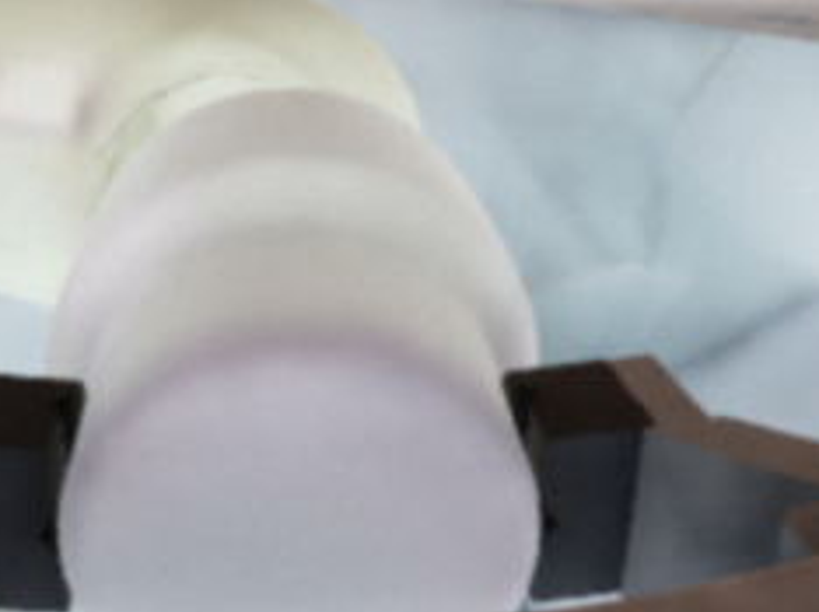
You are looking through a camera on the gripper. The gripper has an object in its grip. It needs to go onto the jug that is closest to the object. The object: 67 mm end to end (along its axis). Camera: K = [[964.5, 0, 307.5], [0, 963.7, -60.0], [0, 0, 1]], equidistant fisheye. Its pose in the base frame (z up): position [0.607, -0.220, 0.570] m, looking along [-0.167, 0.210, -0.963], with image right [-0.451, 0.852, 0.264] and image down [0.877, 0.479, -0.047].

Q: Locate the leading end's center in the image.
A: (288,283)
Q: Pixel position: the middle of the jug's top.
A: (230,214)
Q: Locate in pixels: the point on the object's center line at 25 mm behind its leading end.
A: (291,355)
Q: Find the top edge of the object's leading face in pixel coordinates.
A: (287,85)
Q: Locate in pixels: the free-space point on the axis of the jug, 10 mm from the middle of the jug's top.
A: (241,227)
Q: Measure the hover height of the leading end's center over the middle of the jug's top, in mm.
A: 39.8
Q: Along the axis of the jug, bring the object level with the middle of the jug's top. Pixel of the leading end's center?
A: (234,219)
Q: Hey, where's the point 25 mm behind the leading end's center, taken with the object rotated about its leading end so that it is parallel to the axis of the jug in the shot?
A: (340,343)
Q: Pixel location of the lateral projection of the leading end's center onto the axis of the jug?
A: (283,276)
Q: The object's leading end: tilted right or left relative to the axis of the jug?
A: Right
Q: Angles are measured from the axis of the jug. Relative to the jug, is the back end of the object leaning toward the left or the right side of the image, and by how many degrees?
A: Toward the left side, 13 degrees
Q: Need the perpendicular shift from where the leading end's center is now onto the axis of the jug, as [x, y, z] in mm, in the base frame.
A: [-0.6, -1.0, 0.0]
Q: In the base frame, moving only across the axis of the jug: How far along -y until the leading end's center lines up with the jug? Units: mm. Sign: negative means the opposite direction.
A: 1.0
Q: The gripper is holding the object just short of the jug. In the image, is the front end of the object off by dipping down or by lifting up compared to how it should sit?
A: up
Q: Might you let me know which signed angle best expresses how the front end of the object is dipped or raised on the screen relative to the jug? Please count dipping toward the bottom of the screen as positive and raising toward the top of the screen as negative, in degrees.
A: -3°
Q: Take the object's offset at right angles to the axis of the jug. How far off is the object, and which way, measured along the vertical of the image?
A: 1.0 mm toward the bottom
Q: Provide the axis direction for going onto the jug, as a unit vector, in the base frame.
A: [0.00, 0.00, -1.00]
